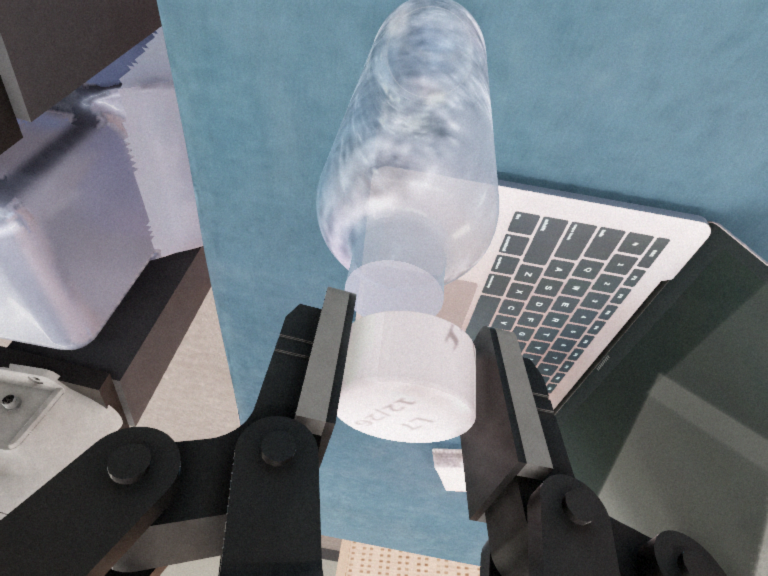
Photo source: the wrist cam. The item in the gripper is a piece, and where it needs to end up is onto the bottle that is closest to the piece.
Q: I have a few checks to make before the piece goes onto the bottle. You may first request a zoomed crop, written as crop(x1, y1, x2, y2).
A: crop(290, 190, 530, 430)
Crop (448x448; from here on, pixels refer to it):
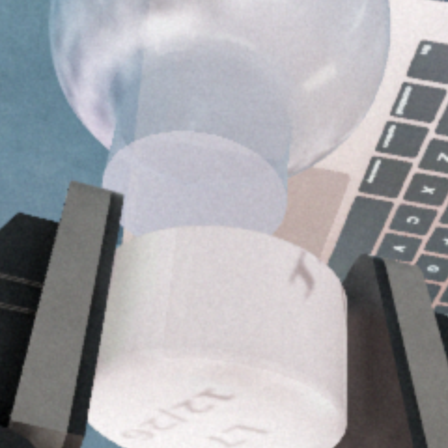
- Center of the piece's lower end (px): (220, 297)
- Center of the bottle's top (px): (193, 198)
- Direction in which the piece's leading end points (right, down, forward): [0.12, -0.78, 0.62]
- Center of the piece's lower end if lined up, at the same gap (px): (179, 284)
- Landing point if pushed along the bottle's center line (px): (230, 210)

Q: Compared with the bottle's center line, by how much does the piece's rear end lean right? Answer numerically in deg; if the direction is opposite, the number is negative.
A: +1

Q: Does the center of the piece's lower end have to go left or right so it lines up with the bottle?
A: Left

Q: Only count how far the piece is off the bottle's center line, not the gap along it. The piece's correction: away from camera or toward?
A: Toward the camera.

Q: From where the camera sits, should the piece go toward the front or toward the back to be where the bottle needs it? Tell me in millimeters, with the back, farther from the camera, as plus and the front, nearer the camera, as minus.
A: -1.5 mm

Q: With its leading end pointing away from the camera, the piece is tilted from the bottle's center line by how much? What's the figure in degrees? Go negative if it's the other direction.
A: -4

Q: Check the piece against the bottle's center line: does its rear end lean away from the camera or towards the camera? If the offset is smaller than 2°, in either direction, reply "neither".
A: Away
